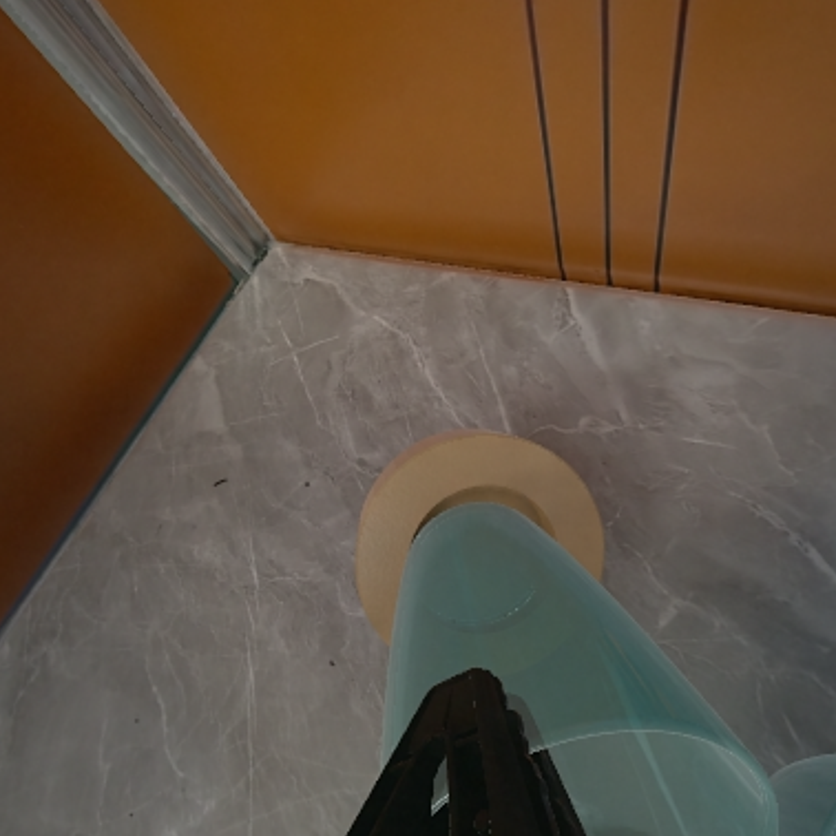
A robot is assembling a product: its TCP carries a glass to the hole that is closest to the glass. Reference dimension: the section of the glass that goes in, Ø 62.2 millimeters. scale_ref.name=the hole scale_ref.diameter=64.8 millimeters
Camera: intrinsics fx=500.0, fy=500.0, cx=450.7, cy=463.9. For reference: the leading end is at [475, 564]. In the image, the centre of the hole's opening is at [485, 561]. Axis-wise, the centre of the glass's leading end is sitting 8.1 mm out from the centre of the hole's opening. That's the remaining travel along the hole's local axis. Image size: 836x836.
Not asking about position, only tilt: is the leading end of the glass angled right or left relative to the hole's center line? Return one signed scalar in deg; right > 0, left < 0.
+0.5
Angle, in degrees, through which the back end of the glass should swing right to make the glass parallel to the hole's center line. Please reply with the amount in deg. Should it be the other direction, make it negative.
+0.5
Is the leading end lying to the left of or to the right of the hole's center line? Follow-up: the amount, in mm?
left, 6 mm
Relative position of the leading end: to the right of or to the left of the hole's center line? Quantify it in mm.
left, 6 mm
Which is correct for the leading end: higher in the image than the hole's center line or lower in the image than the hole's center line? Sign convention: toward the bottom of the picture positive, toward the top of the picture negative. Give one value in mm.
-2
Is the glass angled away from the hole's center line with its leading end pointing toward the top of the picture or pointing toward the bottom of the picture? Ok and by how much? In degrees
up, 12.4°
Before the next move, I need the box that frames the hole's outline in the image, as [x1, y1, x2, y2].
[408, 485, 558, 633]
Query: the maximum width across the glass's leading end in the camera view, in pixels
140 px
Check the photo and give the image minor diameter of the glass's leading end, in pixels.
119 px
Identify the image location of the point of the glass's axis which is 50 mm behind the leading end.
[505, 650]
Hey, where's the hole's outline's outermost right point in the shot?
[558, 557]
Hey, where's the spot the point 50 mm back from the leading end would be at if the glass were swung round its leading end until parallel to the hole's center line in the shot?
[508, 618]
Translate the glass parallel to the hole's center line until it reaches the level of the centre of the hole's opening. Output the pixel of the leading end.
[471, 558]
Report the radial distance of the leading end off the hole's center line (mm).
6 mm
